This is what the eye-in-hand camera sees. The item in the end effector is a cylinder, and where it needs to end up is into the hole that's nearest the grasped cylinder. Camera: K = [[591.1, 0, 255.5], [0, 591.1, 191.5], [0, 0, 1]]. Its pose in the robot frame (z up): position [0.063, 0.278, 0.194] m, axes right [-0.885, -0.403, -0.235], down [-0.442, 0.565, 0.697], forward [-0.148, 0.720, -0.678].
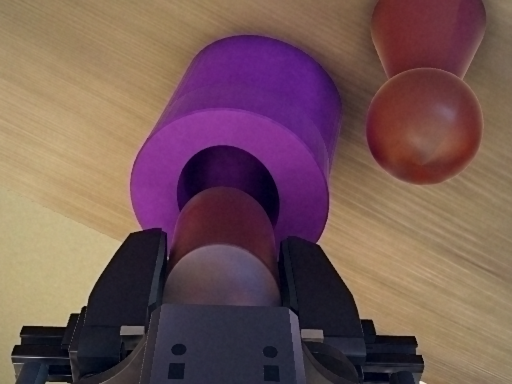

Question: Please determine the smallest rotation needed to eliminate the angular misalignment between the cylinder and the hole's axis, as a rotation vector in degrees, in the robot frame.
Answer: [-10, 4, 1]

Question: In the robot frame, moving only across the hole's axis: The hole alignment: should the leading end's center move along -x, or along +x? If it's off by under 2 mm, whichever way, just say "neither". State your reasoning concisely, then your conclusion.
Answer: Move right ≈ -2.5 mm, along [-0.97, -0.21, -0.06]
Move to the far side ≈ -13.0 mm, along [-0.22, 0.93, 0.28]
x: -2.5 × -0.97 + -13.0 × -0.22 = 5.3 mm
Answer: +x

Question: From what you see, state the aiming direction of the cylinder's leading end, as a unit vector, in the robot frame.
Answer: [0.07, 0.45, -0.89]

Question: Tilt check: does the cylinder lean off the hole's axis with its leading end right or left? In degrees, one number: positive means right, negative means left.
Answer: -6

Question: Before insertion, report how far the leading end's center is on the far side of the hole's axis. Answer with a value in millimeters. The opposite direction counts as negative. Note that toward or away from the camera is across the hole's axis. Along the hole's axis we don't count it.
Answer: 13.0

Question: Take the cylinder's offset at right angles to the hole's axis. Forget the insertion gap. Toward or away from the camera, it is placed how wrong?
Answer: Too far away from the camera

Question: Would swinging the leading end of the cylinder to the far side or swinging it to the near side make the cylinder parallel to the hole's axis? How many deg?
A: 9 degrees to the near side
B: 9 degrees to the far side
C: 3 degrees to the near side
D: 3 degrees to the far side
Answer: A

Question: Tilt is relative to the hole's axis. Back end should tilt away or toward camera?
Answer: away

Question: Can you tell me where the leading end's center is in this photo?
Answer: (224, 242)

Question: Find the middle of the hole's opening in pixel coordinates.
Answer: (228, 202)

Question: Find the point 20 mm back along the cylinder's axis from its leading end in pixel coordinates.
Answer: (223, 273)

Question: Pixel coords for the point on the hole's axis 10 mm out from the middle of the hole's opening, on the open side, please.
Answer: (223, 218)

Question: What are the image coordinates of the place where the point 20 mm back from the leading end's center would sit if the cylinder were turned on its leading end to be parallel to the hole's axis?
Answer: (214, 279)

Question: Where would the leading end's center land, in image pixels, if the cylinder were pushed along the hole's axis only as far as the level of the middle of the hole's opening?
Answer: (226, 234)
